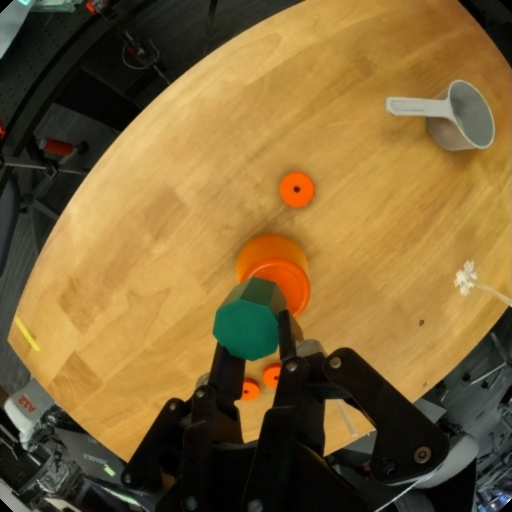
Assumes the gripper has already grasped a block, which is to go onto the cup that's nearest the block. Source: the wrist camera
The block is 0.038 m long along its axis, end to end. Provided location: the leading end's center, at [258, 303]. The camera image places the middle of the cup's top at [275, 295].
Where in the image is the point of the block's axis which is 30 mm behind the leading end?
[249, 325]

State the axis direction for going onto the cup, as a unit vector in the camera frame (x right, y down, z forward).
[0.04, -0.19, 0.98]

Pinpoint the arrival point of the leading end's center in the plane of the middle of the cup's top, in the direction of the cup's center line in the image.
[259, 292]

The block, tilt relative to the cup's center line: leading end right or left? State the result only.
right

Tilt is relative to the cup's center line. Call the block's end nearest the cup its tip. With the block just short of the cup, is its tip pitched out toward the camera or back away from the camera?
Out toward the camera

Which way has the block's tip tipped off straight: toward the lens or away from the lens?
Toward the lens, by 2°.

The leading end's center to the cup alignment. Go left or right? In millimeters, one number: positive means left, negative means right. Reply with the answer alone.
-12.2

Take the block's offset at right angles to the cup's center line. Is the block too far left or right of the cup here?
left

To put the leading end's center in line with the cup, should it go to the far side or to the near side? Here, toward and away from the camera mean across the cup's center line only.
far side

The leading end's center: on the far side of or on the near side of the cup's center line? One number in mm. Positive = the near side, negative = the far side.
+2.4
